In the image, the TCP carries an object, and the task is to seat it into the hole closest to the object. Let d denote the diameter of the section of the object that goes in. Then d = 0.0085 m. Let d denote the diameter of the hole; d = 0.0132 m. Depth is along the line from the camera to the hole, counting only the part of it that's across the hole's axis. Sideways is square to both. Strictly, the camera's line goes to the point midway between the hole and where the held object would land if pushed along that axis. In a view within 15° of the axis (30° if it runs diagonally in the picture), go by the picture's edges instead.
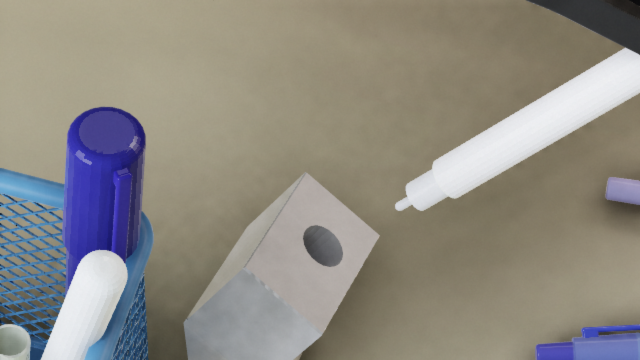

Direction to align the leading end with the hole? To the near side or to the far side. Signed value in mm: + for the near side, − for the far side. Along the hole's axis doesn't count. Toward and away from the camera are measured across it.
5

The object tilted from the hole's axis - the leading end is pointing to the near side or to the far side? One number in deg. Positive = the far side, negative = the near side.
-10

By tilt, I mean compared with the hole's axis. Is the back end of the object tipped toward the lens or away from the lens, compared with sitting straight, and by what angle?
Away from the lens, 10°

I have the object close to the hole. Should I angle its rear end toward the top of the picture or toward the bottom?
Top

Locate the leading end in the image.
(396, 208)

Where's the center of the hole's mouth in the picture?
(323, 246)

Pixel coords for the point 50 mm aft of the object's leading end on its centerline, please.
(540, 124)

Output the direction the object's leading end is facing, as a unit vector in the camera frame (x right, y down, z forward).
[-0.74, 0.45, 0.51]

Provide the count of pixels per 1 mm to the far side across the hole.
2.4

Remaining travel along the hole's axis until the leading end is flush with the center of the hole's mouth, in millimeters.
25 mm

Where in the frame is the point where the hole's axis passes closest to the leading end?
(373, 200)

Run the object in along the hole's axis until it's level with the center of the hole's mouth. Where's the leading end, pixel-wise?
(345, 253)

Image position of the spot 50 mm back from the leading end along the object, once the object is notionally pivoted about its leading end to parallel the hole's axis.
(507, 110)
